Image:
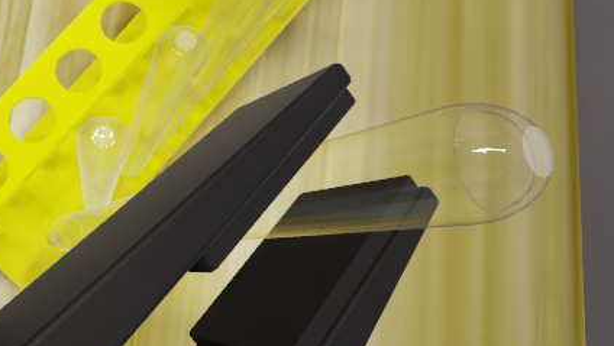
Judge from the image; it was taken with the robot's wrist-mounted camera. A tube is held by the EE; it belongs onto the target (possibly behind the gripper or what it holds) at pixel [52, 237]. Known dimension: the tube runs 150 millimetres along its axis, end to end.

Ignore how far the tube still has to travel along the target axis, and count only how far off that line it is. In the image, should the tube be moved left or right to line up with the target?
Left
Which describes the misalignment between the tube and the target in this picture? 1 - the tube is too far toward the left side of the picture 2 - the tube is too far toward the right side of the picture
2
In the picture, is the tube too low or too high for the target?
It's too high in the picture.
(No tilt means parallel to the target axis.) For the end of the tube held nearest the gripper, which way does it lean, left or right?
right
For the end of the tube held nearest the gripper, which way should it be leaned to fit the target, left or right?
left
